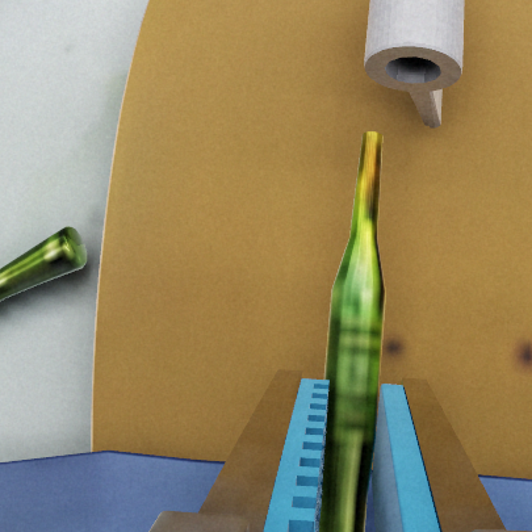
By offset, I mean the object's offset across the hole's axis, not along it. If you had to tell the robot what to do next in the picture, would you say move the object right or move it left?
I'd say move it right.
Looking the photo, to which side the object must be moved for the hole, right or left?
Right
